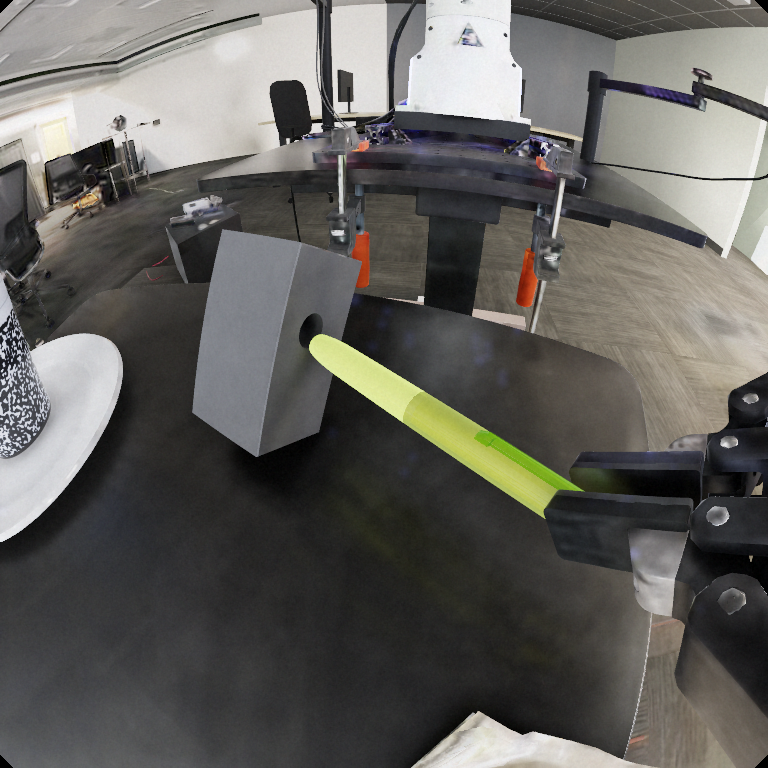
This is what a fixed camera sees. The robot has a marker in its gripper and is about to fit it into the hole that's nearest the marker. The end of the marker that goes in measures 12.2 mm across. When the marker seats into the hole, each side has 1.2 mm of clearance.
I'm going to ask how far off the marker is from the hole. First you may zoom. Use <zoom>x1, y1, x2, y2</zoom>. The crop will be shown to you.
<zoom>270, 260, 440, 430</zoom>
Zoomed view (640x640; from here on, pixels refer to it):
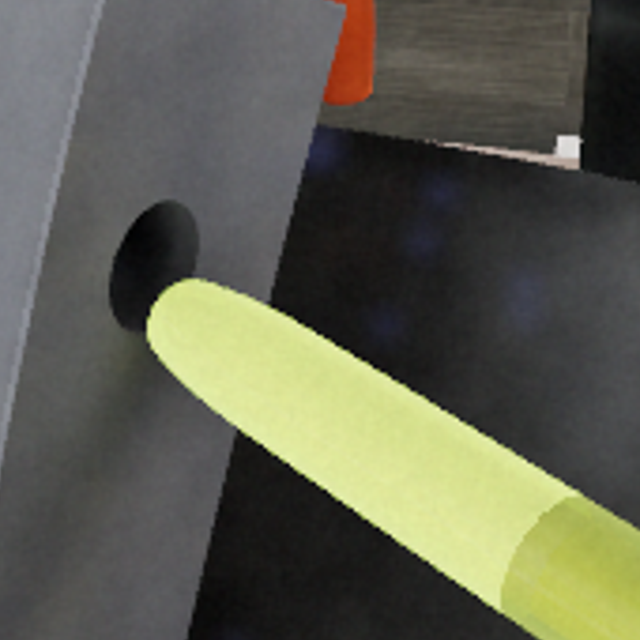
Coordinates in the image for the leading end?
[176, 315]
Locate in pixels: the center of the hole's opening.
[155, 267]
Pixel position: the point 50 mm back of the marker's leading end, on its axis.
[536, 551]
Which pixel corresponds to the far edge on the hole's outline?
[190, 281]
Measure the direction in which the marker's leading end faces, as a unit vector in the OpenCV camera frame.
[-0.73, -0.47, 0.50]
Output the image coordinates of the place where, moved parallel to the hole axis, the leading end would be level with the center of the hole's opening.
[161, 309]
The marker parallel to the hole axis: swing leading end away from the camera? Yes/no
No
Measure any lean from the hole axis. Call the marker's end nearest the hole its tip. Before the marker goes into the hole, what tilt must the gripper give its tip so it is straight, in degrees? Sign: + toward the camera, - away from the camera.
+9°
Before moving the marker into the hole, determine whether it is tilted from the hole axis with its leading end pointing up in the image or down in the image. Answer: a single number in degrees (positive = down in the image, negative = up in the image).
-9
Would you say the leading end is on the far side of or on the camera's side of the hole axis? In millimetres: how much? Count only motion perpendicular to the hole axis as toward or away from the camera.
Far side, 4 mm
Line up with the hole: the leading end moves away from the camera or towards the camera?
Towards
